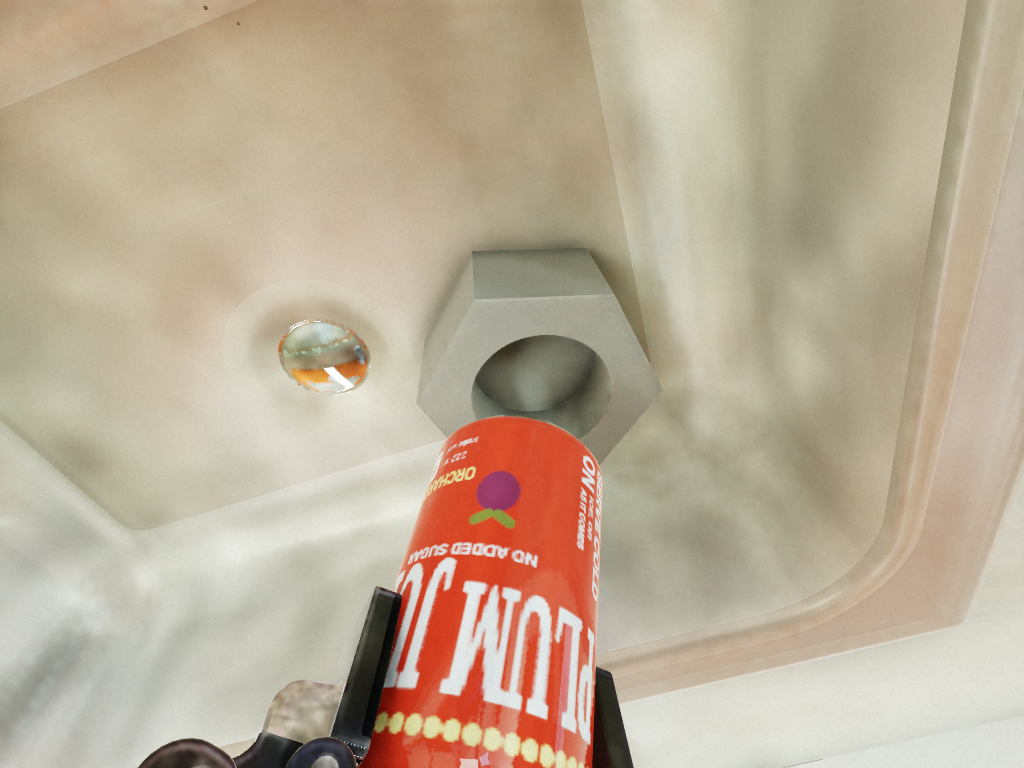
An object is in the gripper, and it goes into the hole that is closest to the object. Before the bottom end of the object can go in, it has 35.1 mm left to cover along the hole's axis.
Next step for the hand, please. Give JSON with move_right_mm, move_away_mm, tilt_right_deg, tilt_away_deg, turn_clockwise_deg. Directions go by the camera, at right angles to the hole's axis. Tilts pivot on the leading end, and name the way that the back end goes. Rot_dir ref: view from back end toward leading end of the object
{"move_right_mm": 11.8, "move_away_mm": -0.1, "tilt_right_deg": 15, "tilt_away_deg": -8, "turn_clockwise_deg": 0}

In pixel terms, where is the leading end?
(521, 460)

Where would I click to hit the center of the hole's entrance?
(541, 397)

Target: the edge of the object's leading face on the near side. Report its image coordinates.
(508, 412)

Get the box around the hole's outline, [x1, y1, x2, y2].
[471, 335, 611, 450]

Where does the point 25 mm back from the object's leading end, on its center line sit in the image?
(510, 522)

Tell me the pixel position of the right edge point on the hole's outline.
(611, 385)

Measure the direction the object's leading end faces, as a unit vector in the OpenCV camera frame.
[0.16, -0.68, 0.72]

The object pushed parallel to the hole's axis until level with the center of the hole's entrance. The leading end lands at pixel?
(513, 402)

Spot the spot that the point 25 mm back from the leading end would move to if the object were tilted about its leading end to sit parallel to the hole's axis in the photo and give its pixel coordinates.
(529, 514)
